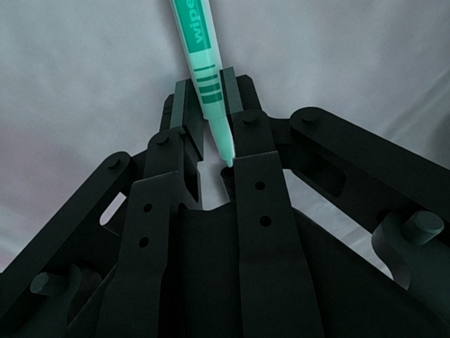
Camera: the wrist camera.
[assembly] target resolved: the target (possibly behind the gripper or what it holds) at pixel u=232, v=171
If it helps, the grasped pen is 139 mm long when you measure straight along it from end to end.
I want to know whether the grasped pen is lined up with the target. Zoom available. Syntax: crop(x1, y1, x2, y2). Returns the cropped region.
crop(180, 100, 280, 200)
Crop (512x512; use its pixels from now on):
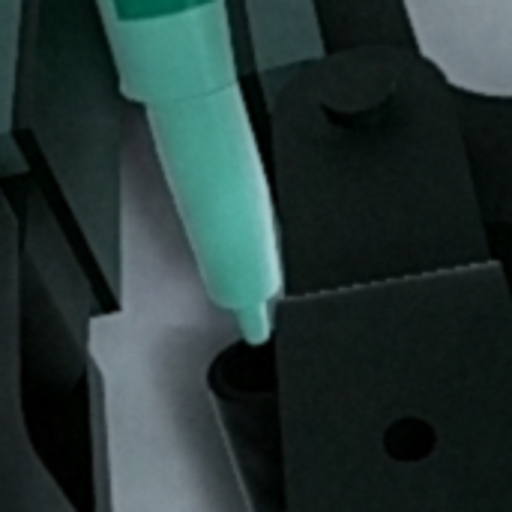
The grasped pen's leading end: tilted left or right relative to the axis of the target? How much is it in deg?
0 degrees
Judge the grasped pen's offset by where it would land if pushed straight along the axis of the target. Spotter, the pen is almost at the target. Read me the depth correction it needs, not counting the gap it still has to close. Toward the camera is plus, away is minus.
+2.1 mm
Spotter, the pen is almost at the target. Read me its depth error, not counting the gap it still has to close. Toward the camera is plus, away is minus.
-2.1 mm
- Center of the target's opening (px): (266, 363)
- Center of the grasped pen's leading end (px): (258, 340)
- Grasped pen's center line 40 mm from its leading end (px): (185, 44)
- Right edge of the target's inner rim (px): (312, 352)
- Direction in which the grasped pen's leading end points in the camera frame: [0.21, 0.81, 0.55]
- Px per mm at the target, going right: 7.7
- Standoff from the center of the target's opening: 2.4 mm
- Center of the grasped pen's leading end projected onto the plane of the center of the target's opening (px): (262, 355)
